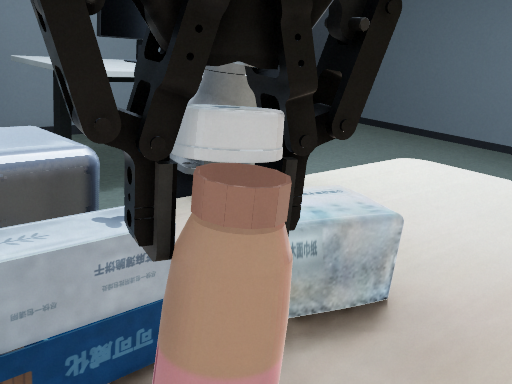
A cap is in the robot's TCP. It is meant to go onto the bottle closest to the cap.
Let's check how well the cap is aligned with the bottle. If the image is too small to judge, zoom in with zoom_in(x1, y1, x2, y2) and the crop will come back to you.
zoom_in(130, 30, 380, 280)
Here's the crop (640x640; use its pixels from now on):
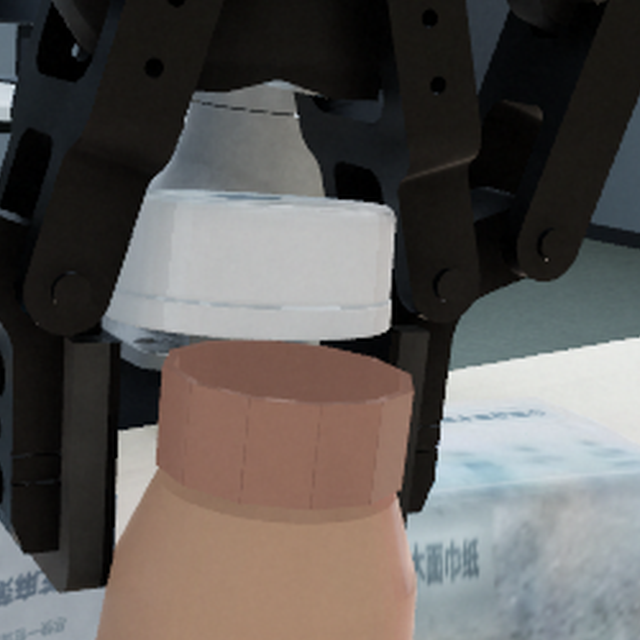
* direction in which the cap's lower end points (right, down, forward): [-0.06, 0.98, 0.19]
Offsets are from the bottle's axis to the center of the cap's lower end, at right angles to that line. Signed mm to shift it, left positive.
-6.4 mm
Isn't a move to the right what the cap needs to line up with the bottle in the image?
Yes
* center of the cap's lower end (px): (247, 319)
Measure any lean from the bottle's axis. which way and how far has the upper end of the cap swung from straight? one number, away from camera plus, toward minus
+5°
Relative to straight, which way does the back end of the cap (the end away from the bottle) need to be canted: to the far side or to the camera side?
Camera side
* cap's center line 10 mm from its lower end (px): (251, 250)
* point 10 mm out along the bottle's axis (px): (295, 297)
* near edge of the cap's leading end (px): (243, 339)
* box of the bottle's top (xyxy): [164, 338, 413, 404]
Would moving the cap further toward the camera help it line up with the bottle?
Yes
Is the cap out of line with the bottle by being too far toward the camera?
No
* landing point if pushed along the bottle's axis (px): (245, 348)
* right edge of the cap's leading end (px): (389, 327)
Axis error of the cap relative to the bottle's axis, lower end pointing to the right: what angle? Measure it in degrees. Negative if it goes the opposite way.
2
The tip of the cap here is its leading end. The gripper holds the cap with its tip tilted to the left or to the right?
The tip is tilted to the right.
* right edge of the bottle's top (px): (415, 379)
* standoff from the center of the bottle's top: 4.2 mm
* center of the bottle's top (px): (289, 368)
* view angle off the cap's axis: 83°
